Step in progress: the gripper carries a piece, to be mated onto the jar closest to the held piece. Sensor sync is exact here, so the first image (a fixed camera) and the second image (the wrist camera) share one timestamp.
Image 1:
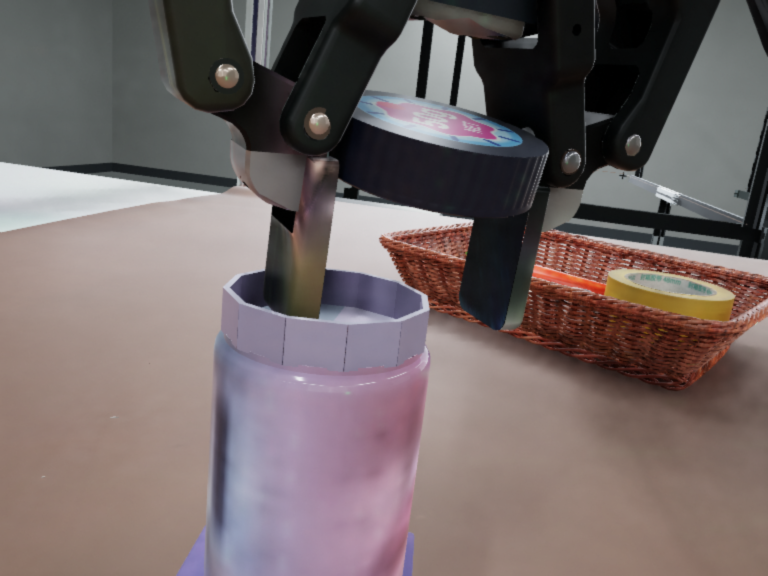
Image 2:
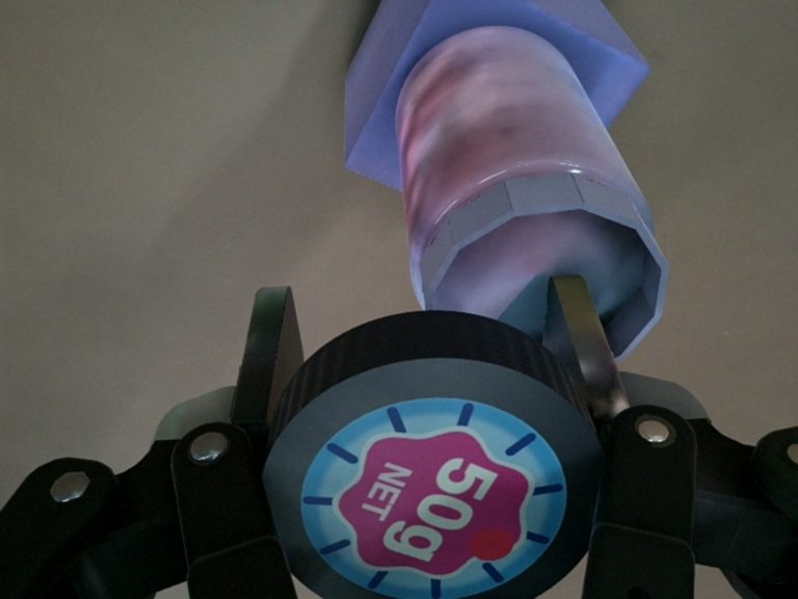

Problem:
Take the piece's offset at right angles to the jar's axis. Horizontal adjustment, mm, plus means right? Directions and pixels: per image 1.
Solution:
-18.7 mm
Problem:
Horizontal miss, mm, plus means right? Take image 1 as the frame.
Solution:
18.7 mm
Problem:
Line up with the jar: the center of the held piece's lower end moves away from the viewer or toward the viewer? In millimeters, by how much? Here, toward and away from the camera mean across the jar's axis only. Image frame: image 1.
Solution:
Toward, 15.7 mm
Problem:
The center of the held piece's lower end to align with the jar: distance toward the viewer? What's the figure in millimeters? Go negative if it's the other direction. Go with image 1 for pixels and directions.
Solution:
15.7
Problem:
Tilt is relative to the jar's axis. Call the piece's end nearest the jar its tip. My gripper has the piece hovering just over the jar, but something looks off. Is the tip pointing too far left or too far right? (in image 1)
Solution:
Too far left.
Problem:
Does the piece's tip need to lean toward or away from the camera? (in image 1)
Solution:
It needs to lean toward the camera.
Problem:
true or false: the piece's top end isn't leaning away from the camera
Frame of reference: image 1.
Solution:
true
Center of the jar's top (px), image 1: [329, 291]
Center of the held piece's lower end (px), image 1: [423, 176]
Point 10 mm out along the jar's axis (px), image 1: [333, 247]
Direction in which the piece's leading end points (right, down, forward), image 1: [-0.21, 0.88, 0.43]
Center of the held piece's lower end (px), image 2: [429, 448]
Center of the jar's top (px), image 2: [544, 306]
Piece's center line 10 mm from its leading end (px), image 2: [433, 490]
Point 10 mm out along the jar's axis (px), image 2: [556, 343]
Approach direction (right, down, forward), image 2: [-0.05, -0.64, 0.76]
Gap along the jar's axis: 26.1 mm
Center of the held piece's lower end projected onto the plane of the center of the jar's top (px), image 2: [418, 339]
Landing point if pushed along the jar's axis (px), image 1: [410, 282]
